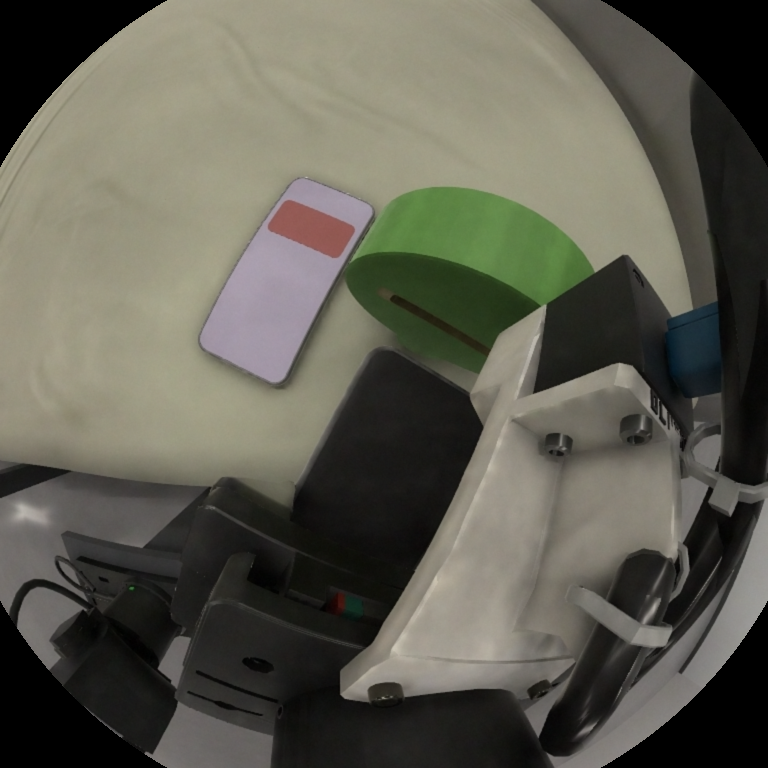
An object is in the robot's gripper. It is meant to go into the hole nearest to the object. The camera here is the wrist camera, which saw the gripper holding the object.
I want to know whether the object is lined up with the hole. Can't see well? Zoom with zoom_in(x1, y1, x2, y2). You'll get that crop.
zoom_in(220, 200, 600, 580)
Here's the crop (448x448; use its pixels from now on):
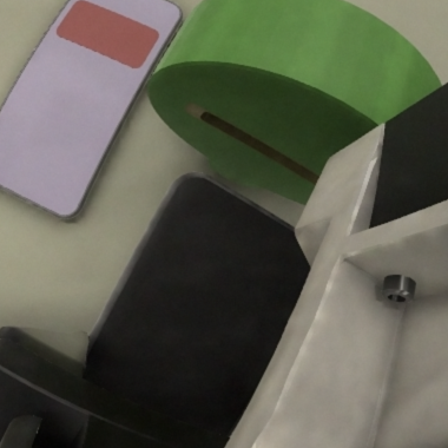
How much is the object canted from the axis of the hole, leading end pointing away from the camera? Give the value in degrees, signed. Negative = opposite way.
3
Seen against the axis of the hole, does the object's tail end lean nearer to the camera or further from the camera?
nearer
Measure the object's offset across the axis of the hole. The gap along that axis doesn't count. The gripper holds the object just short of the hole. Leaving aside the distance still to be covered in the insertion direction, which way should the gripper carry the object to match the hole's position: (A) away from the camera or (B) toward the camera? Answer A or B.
B
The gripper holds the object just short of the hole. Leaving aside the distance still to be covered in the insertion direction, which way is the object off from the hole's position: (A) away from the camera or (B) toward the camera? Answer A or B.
A
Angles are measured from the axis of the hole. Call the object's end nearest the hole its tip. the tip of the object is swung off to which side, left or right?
right
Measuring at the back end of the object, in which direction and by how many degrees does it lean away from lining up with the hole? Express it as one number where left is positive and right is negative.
+2°
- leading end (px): [261, 208]
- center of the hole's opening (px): [282, 159]
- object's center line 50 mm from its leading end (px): [205, 315]
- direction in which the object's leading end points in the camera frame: [0.47, -0.87, 0.12]
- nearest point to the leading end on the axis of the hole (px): [261, 206]
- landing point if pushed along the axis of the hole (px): [281, 162]
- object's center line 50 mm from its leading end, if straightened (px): [210, 316]
